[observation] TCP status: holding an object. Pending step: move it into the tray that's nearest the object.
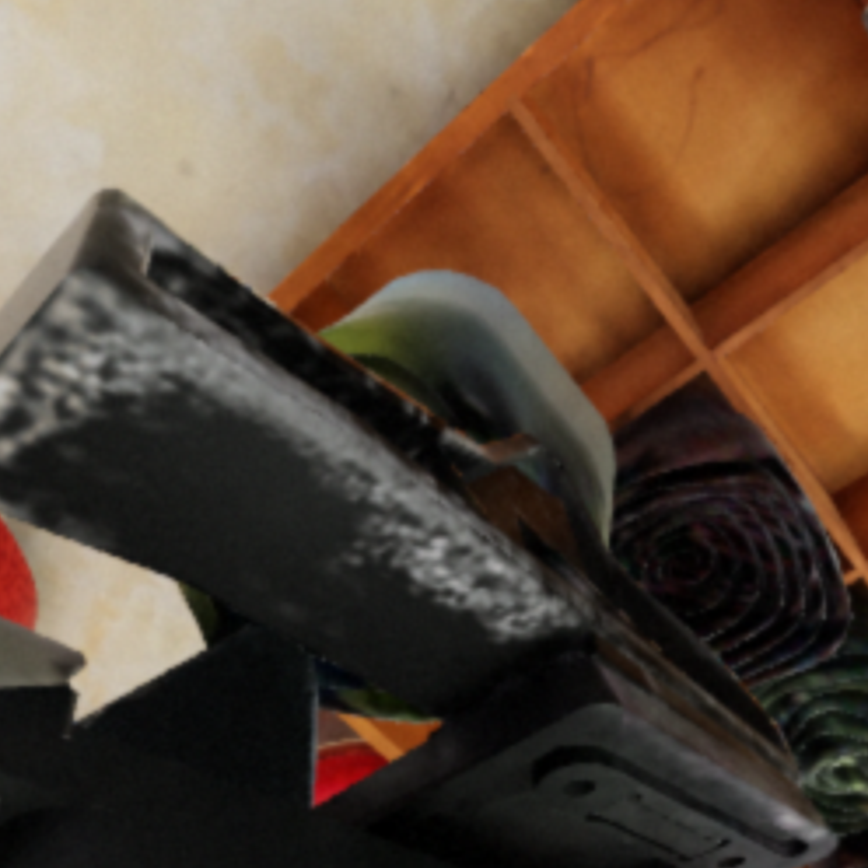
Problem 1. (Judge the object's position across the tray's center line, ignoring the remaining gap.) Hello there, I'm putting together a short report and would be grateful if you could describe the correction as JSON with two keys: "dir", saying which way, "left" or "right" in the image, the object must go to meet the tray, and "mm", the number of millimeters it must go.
{"dir": "right", "mm": 4.8}
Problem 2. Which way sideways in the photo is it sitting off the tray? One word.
left
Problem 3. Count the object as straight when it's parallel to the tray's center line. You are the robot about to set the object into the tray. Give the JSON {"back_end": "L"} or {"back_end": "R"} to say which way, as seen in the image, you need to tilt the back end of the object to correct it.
{"back_end": "R"}
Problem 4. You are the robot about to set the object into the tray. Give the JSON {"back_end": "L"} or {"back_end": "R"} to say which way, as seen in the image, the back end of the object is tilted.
{"back_end": "L"}
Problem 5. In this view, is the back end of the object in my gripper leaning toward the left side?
Yes
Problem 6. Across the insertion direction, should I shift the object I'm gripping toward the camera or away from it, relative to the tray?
I should shift it toward the camera.
